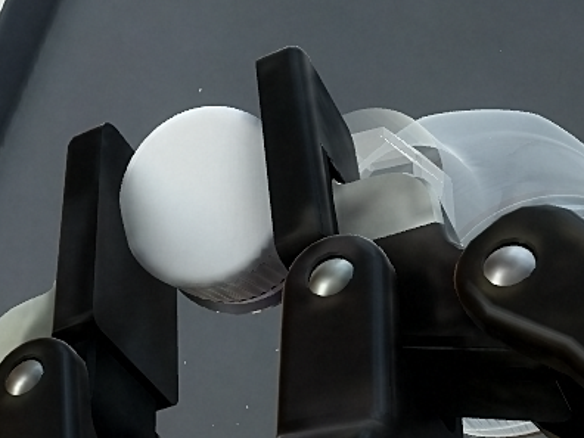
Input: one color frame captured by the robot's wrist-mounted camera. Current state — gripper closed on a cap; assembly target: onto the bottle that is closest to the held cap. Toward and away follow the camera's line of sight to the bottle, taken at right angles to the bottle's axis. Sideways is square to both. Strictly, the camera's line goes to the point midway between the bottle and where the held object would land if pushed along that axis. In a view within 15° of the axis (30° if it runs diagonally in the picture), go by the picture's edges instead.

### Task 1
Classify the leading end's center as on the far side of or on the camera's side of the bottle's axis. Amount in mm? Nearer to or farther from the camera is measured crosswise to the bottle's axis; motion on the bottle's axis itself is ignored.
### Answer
far side, 3 mm

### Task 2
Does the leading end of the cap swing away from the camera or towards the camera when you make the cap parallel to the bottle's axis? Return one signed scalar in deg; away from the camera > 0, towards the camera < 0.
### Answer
-10

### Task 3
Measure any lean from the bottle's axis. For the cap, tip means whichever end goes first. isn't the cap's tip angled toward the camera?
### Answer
no

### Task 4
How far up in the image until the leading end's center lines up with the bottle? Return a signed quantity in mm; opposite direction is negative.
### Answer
13

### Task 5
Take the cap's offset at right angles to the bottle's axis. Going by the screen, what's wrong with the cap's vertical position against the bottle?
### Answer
It's low
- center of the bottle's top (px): [362, 190]
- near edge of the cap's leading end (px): [318, 271]
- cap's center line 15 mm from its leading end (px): [204, 196]
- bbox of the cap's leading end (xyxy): [159, 133, 334, 314]
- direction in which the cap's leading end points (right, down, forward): [0.39, 0.25, 0.89]
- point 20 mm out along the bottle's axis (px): [301, 148]
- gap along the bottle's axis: 18 mm
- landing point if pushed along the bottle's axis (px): [302, 254]
